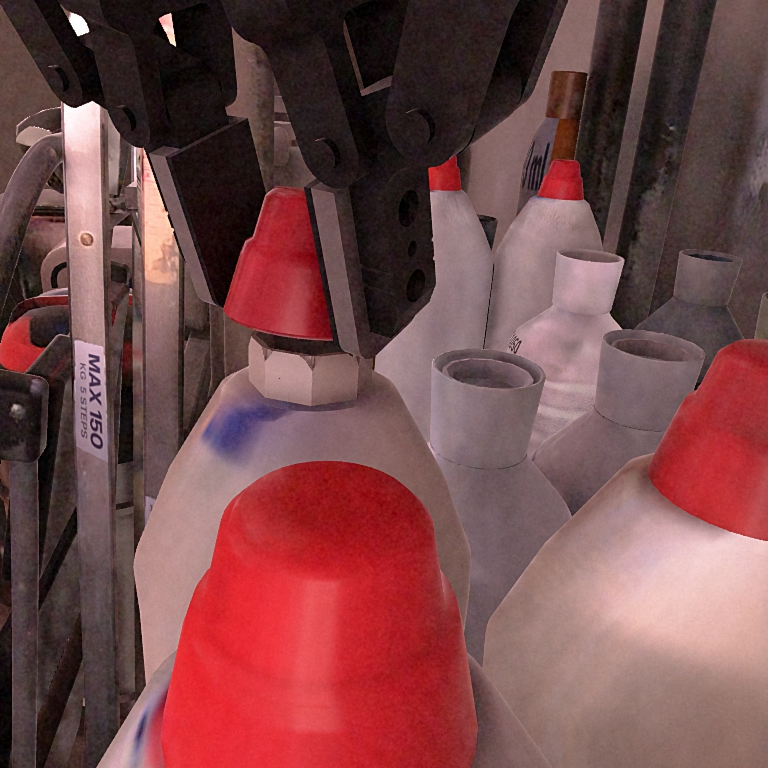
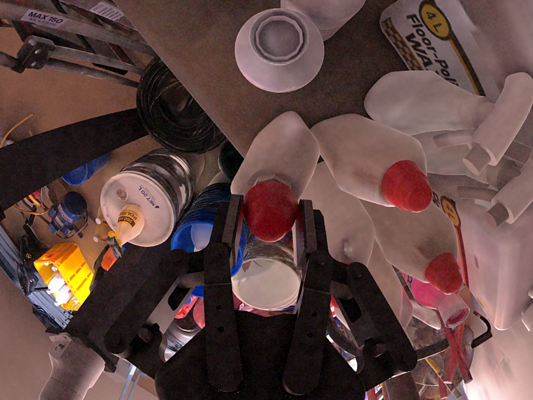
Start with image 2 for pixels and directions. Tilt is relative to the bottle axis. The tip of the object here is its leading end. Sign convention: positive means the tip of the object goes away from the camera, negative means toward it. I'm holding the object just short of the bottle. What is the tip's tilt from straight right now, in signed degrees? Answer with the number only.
6

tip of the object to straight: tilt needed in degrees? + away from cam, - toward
-6°

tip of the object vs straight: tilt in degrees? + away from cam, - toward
+6°

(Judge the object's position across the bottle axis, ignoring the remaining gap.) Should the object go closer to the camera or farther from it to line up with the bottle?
Closer

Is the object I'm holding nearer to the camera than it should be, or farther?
It's farther than it should be.

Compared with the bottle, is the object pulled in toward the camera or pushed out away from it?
Pushed out
